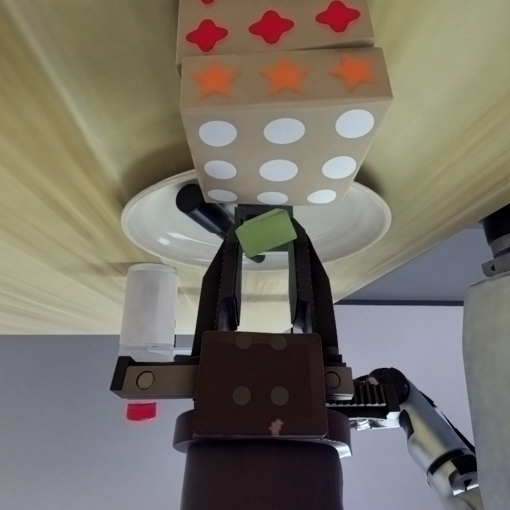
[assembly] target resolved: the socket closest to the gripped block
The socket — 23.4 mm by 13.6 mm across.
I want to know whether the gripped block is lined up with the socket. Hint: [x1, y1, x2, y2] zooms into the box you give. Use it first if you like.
[190, 120, 320, 250]
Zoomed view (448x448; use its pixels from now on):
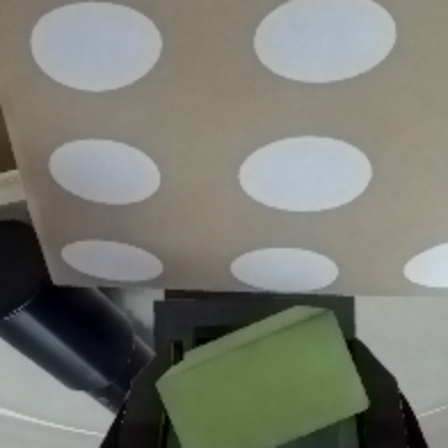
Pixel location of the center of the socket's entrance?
(257, 361)
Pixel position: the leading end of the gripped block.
(255, 361)
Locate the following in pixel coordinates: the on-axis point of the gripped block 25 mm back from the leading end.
(257, 370)
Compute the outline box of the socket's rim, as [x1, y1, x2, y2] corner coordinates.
[192, 323, 323, 400]
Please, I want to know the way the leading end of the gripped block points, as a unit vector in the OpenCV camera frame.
[0.01, -0.14, 0.99]
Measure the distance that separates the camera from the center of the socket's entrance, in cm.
21.2 cm
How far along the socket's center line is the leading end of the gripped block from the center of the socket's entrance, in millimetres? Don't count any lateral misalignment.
Can't tell exactly from nearly end-on: probably 0 to 21 mm. A look from the side would help.
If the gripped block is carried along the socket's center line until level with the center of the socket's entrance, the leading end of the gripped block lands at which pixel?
(255, 363)
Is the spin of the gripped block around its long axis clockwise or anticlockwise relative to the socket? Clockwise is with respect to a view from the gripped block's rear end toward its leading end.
anticlockwise
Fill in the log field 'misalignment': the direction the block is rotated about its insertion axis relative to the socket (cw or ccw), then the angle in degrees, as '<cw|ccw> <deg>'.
ccw 22
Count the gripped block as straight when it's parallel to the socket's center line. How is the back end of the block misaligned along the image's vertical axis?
Tilted down
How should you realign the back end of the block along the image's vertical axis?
Tilt it up
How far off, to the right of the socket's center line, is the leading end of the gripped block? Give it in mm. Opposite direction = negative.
-0.4
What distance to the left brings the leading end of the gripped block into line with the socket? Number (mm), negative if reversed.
-0.4
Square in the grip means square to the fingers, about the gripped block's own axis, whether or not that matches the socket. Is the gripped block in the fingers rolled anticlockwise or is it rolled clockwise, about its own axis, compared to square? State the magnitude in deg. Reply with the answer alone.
22° anticlockwise
